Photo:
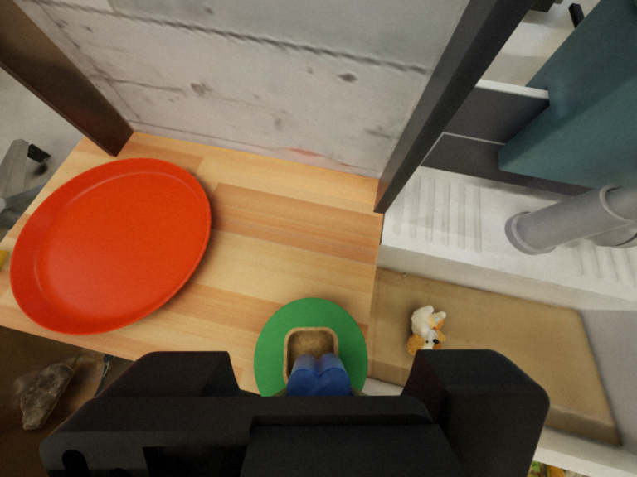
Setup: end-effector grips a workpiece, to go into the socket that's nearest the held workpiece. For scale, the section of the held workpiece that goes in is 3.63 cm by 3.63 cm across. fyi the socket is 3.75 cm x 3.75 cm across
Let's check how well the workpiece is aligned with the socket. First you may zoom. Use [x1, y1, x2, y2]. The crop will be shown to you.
[200, 277, 400, 477]
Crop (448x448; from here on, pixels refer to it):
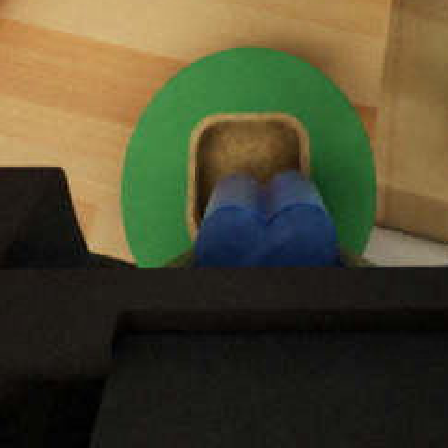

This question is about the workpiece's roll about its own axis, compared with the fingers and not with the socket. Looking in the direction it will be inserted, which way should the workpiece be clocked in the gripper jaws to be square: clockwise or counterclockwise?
Clockwise

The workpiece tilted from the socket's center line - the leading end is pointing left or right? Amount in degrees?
0°

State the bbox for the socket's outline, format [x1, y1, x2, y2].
[192, 119, 305, 244]

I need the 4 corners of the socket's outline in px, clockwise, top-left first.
[196, 121], [301, 119], [305, 242], [192, 244]

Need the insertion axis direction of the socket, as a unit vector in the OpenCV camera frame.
[-0.02, 0.32, 0.95]

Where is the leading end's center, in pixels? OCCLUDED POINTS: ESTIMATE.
[265, 233]

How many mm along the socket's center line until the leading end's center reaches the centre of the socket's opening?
Can't tell exactly when looking along the axis: about 0 to 8 mm. A side view would help.

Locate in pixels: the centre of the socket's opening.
[249, 179]

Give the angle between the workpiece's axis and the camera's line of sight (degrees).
17

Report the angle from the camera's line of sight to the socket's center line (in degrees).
12

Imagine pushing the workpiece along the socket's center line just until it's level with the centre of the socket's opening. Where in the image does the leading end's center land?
[265, 229]

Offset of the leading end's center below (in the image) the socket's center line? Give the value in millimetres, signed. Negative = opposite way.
14.9

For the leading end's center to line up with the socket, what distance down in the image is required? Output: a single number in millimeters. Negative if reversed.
-14.9

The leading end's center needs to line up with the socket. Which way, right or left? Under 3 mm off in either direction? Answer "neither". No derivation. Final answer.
left
